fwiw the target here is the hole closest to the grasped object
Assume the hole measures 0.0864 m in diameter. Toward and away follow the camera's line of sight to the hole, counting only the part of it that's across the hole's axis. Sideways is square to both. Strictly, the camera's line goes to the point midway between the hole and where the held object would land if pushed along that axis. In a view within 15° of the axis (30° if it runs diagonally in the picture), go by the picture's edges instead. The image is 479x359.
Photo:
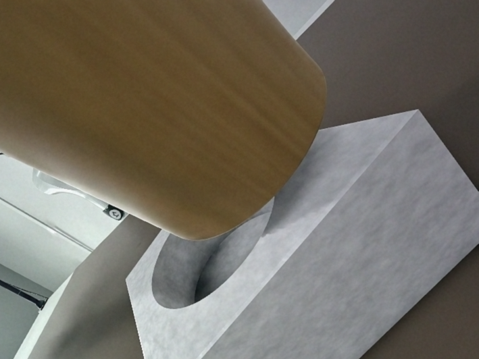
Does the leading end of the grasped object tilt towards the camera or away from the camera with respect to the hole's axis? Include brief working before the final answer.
If it were straight, the grasped object would be seen about 72° from end-on
It's seen about 59° from end-on
Its rear end leans 72 - 59 = 13° towards the camera, so its leading end points away from the camera
Answer: away
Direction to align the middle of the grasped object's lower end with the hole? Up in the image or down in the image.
down
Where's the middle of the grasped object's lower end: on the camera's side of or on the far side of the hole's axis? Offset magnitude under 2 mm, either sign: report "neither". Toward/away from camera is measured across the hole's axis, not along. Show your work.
Leading end at (223, 156), hole at (200, 237)
Gap along the axis ≈ 21.6 mm
Pushed straight in, it lands at (256, 186)
Its miss has a component of 7.7 px towards the camera
Scale that way ≈ 0.9 px/mm
Offset = 7.7 / 0.9 = 8.6 mm
Answer: camera's side
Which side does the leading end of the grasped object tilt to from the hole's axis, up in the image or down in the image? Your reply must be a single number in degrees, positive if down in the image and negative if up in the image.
-6
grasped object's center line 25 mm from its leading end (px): (179, 125)
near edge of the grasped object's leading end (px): (288, 181)
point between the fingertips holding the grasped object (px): (10, 3)
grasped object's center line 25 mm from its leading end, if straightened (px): (180, 118)
